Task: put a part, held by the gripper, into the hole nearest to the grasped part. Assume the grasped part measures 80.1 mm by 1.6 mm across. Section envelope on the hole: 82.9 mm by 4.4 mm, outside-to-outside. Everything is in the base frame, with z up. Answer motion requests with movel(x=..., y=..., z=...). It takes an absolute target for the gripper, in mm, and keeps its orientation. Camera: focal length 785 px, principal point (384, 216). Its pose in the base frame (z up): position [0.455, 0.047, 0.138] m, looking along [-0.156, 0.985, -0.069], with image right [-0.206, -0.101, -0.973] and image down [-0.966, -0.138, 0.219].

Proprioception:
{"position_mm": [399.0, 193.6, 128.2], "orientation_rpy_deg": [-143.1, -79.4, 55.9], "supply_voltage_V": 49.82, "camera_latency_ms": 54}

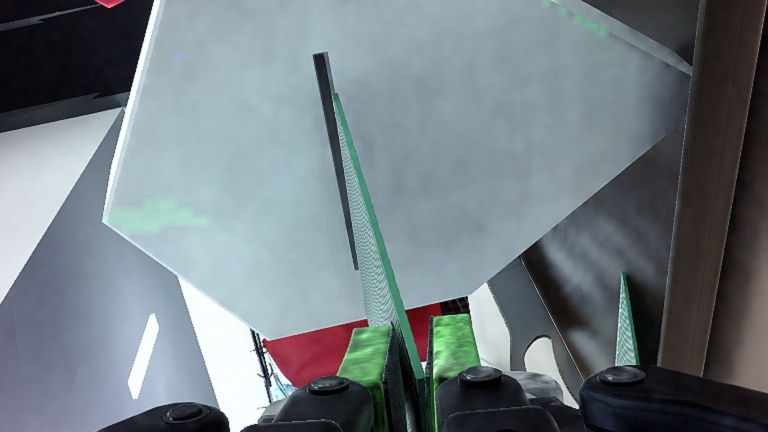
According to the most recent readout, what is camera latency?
54 ms
